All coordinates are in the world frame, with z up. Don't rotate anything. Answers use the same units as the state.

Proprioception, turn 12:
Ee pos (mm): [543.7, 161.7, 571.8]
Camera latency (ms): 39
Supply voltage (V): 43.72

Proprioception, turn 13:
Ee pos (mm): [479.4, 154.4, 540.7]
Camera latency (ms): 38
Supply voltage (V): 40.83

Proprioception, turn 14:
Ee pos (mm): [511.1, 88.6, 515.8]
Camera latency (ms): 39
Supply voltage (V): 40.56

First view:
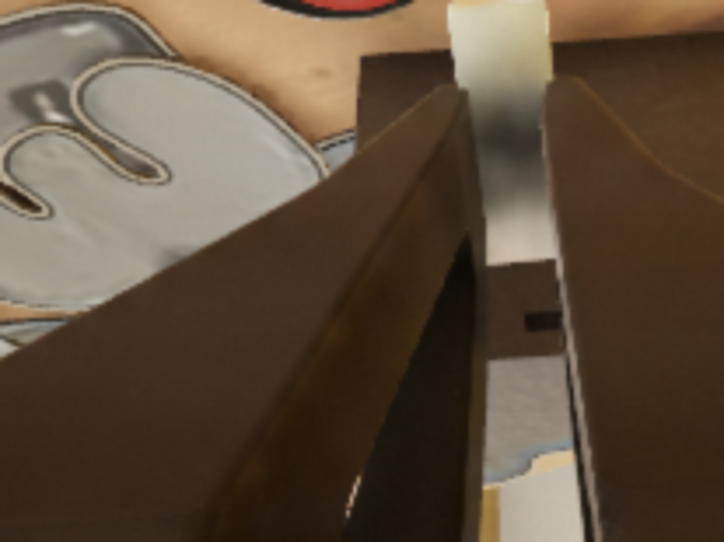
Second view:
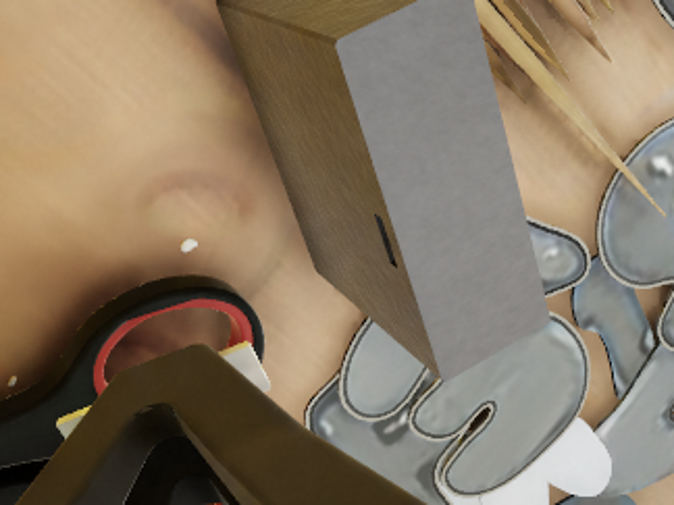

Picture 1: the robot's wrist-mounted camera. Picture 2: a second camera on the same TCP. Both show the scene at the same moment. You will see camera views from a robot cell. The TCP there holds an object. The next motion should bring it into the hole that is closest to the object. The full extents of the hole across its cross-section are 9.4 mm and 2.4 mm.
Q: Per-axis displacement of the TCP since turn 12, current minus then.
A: [-32.6, -73.1, -56.0]
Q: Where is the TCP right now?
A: [511.1, 88.6, 515.8]
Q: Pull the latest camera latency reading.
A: 39 ms
